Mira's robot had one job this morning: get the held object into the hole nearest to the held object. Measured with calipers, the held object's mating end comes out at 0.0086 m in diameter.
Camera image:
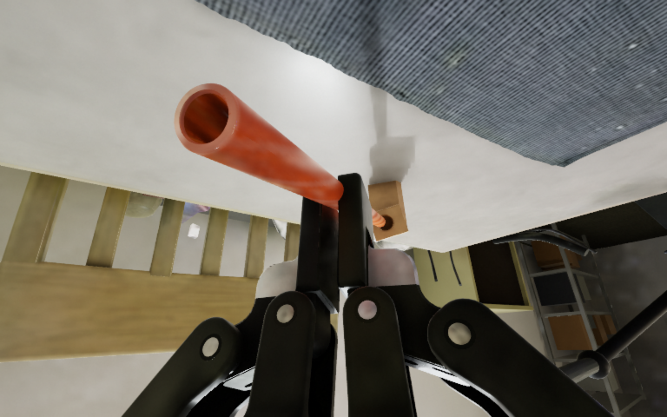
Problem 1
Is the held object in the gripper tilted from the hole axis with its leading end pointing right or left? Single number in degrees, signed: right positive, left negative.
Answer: 1
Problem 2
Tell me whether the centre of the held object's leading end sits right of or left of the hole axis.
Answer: Left
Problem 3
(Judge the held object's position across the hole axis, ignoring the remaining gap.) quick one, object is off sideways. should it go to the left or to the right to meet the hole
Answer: to the right
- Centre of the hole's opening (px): x=384, y=222
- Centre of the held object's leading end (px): x=380, y=221
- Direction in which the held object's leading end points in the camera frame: [0.24, 0.10, 0.97]
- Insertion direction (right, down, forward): [0.21, 0.09, 0.97]
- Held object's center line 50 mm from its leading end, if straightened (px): x=375, y=218
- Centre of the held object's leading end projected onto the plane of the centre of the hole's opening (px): x=380, y=221
